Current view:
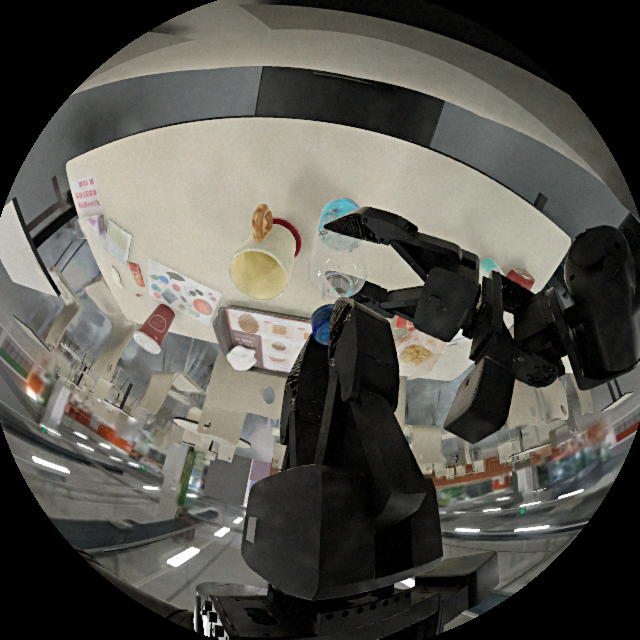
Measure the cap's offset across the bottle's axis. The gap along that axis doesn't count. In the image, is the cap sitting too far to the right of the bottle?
No
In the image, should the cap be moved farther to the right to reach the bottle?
Yes
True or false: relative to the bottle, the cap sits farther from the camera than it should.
False
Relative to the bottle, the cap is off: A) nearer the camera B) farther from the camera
A
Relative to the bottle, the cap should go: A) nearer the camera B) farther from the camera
B
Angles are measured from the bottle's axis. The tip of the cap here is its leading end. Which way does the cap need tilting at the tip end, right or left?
Right
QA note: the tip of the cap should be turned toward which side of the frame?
Right
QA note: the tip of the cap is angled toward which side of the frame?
Left
